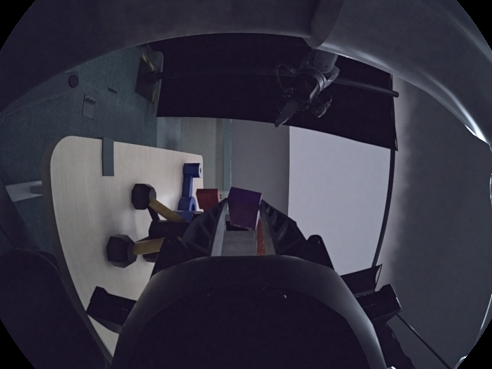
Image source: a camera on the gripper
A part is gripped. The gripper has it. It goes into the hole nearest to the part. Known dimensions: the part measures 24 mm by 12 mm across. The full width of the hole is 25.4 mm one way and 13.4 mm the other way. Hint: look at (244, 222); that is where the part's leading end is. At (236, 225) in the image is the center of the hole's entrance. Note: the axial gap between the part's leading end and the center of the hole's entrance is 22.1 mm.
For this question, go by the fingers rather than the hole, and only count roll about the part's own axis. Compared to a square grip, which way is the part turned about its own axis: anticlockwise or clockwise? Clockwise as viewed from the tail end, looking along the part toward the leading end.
Clockwise
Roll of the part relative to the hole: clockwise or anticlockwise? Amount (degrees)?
Clockwise, 15 degrees
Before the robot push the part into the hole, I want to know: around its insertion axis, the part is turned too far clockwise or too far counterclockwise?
Too far clockwise
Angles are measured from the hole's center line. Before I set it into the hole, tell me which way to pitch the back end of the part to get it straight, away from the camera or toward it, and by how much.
Away from the camera by 12°
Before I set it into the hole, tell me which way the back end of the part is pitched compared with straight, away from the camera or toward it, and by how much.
Toward the camera by 12°
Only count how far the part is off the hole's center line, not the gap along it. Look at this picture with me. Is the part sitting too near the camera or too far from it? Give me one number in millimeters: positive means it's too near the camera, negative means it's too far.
+12 mm
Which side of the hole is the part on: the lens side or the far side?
the lens side
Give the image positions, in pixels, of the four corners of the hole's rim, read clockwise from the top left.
(225, 220), (248, 220), (248, 231), (224, 231)
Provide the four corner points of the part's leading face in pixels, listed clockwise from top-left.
(233, 214), (258, 219), (255, 231), (230, 225)
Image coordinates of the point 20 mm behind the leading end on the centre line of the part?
(244, 213)
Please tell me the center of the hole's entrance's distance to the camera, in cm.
20.7 cm
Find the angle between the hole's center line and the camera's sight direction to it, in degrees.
35 degrees
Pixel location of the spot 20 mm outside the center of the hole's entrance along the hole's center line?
(236, 214)
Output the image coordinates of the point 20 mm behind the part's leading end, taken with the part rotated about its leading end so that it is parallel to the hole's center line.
(244, 209)
